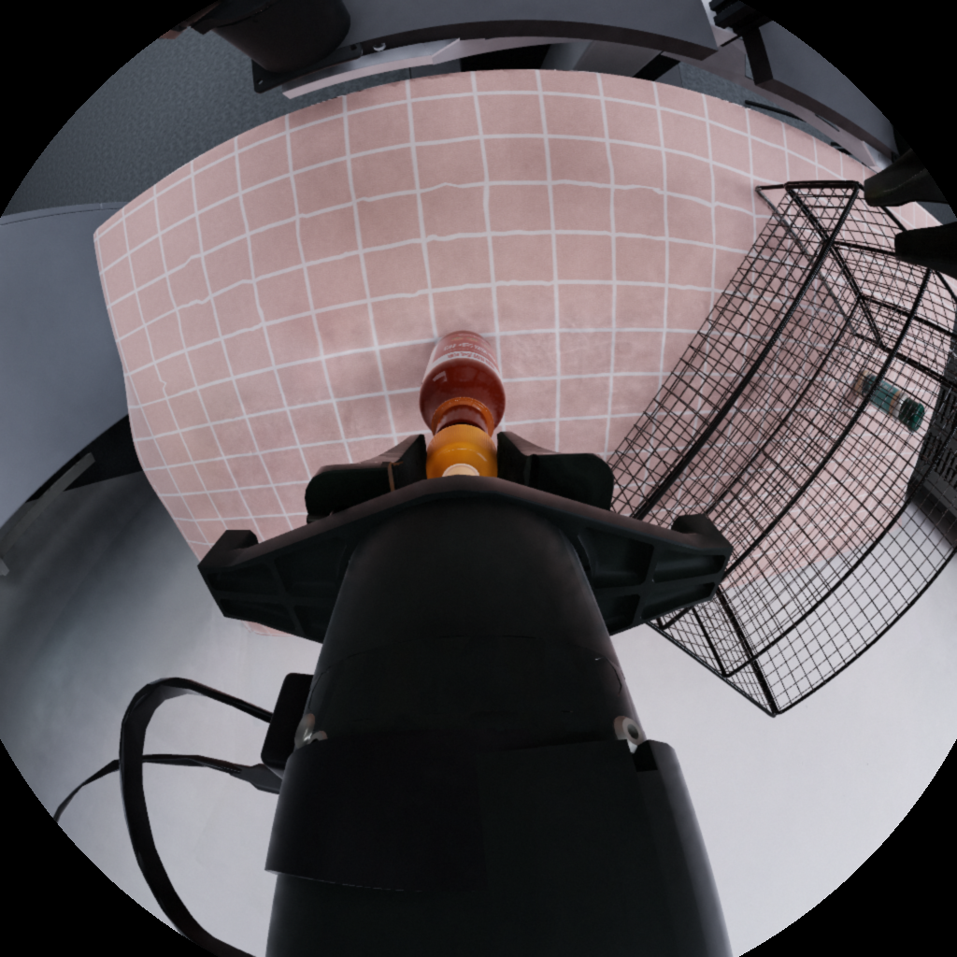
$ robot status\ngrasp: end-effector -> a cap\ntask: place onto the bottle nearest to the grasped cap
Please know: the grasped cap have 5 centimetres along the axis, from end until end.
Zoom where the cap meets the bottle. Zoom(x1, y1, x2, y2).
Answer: zoom(400, 410, 520, 530)
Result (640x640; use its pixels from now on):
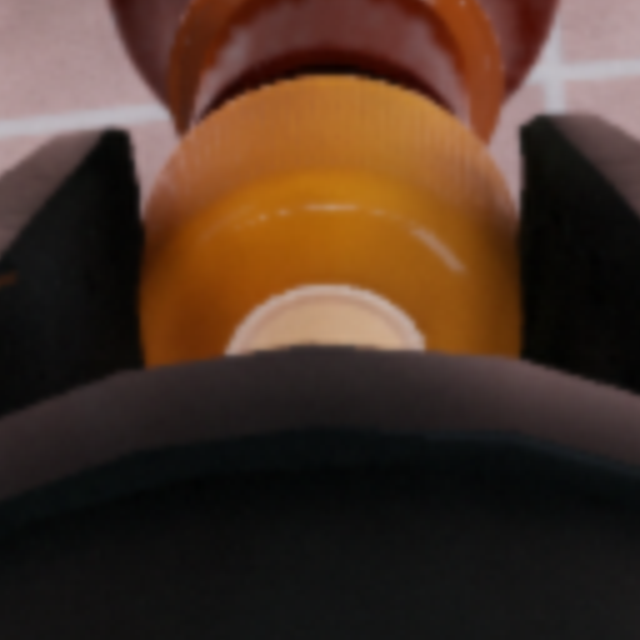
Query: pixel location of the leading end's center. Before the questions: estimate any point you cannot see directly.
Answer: (330, 250)
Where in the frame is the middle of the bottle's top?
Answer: (328, 178)
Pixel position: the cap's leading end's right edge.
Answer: (519, 252)
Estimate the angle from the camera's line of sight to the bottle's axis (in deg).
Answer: 28°
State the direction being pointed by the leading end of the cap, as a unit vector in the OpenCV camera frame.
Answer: [-0.05, -0.49, 0.87]
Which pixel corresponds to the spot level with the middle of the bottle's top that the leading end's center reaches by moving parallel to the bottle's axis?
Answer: (330, 224)
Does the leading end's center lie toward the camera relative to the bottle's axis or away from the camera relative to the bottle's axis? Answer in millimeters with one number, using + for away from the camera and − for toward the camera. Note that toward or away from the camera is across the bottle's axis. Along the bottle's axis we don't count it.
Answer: 4.5
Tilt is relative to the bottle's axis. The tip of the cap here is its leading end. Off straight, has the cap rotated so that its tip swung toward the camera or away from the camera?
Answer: Away from the camera
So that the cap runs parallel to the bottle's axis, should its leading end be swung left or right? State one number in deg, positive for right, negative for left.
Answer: 1
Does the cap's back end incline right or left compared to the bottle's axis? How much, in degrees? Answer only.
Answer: Right, 1°
